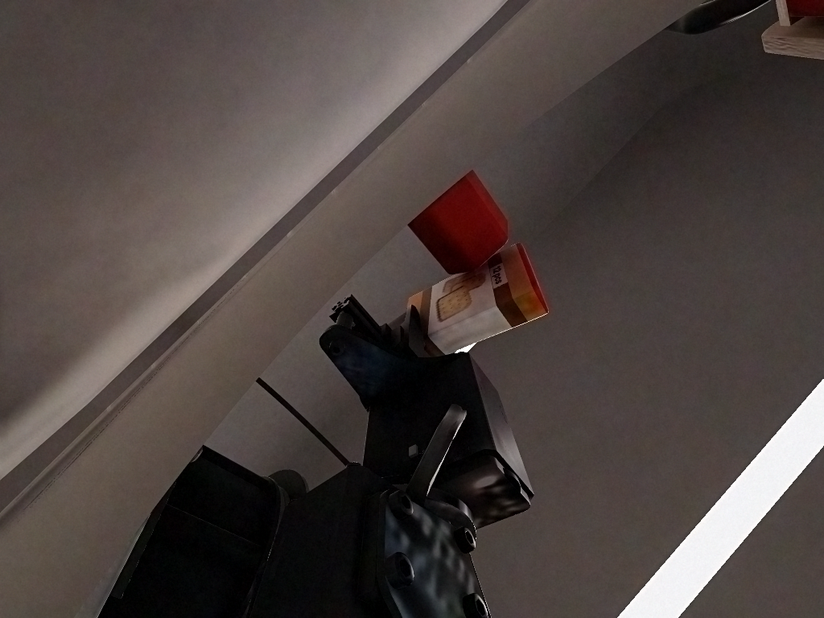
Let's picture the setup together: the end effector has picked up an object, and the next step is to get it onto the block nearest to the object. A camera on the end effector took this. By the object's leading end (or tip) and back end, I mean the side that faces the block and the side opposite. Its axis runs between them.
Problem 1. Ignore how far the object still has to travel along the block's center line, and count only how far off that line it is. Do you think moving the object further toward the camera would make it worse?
Yes
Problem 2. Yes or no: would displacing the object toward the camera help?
No
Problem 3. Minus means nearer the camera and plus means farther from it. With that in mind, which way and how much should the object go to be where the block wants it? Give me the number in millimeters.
+18.2 mm
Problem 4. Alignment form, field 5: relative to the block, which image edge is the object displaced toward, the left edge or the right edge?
Left edge
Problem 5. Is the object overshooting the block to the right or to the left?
left
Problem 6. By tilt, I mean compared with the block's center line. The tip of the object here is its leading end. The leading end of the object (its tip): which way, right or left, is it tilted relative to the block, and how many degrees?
Right, 5.4°
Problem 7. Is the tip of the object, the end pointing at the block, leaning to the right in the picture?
Yes
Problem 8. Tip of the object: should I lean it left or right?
Left.
